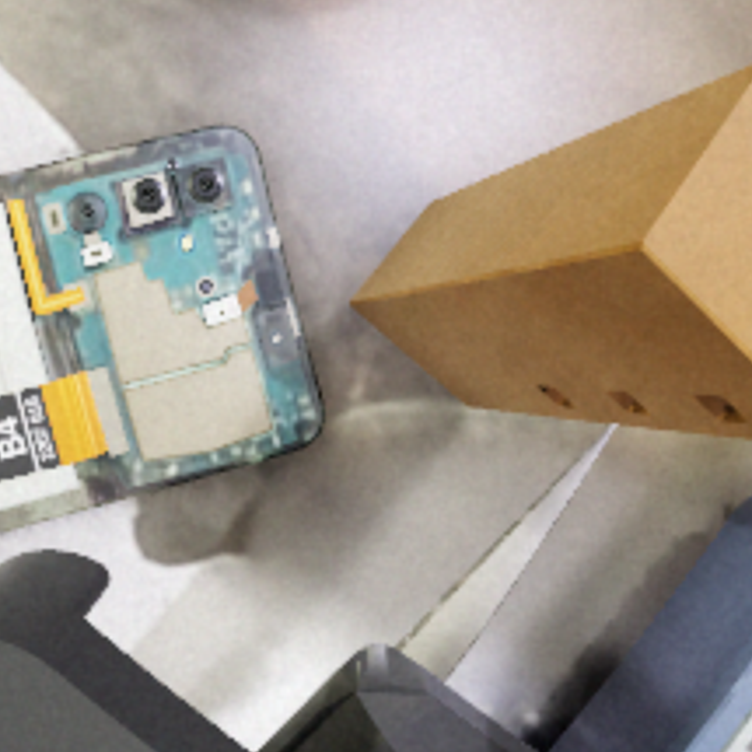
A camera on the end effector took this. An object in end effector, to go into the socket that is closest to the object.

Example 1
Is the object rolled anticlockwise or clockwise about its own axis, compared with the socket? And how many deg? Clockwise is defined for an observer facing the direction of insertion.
Hard to tell from this view: somewhere between 1° clockwise and 44° anticlockwise. I'd look again from closer, or from another side.
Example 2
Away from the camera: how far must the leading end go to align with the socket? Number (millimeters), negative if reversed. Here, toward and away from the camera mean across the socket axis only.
-3.9
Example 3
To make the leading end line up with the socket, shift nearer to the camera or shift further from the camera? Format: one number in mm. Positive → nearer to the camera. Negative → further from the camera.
+3.9
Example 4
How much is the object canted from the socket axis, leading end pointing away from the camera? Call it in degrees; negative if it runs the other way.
0
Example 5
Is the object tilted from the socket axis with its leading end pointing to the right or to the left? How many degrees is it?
3° right
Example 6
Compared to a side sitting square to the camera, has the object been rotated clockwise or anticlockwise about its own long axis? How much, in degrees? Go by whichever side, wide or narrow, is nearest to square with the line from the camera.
Hard to tell from this view: somewhere between 34° clockwise and 11° anticlockwise. A closer look or another angle would help.
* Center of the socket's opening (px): [627, 402]
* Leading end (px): [614, 423]
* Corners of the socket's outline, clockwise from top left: [602, 389], [626, 391], [652, 415], [628, 413]
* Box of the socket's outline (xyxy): [602, 389, 652, 415]
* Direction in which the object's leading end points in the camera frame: [0.63, -0.73, 0.26]
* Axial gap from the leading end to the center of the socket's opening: 3.0 mm
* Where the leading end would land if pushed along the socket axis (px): [624, 408]
